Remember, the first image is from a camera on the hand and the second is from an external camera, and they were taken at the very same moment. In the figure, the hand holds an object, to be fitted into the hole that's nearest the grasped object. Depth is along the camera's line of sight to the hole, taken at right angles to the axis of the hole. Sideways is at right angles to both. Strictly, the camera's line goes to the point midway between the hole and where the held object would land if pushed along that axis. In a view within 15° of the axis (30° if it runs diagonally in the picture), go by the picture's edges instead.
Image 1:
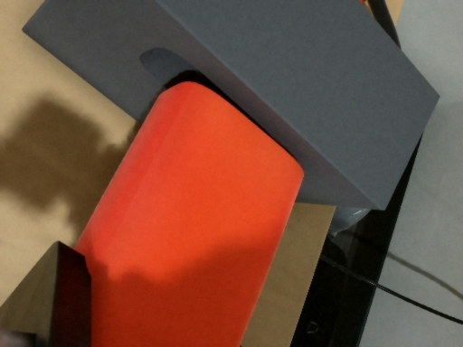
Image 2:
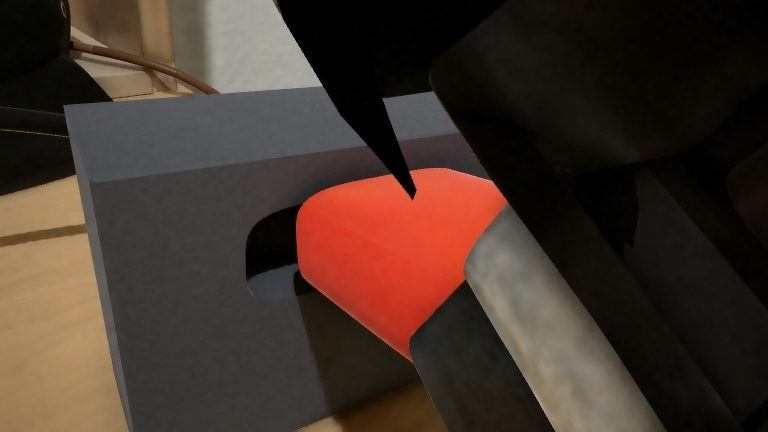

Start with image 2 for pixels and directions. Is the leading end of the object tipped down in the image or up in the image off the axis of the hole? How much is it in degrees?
down, 9°
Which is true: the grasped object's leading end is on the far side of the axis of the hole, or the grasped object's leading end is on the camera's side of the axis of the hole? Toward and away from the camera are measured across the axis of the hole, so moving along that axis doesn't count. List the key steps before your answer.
Image 2: leading end at [385, 223], hole at [342, 242]
Image 1: leading end at [233, 136], hole at [211, 106]
Let g be the gap along the axis, d the offset away from image 2's camera, and s the offset downward in image 2
s ≈ -8.9 mm
In image 2 it looks 3.4 mm out along the axis: 0.67 g + 0.74 d + 0.04 s = 3.4
In image 1 it looks 3.4 mm out along the axis: 0.93 g + 0.34 d + 0.14 s = 3.4
Solving: g = 4.7 mm, d = 0.8 mm
Answer: far side
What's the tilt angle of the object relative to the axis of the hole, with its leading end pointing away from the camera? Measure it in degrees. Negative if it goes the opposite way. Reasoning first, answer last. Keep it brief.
Leading end at [385, 223]
20 mm back along its center line: [447, 251]
If it were straight, that would be at [444, 274]
The difference has a component of 10.8 px towards the camera
At about 3.54 px/mm, that's 10.8 / 3.54 = 3.1 mm
Its rear end leans asin(3.1 / 20) = 9° that way, so its leading end points away from the camera
Answer: 9
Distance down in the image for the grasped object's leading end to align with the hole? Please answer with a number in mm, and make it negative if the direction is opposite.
8.9
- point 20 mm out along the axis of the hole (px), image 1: [170, 171]
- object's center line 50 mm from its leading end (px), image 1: [147, 327]
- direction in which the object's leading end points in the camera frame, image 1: [0.36, -0.81, 0.46]
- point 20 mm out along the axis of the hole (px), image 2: [393, 294]
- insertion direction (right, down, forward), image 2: [-0.52, -0.45, 0.73]
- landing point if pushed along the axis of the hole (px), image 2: [374, 213]
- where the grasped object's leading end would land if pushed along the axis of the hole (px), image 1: [242, 121]
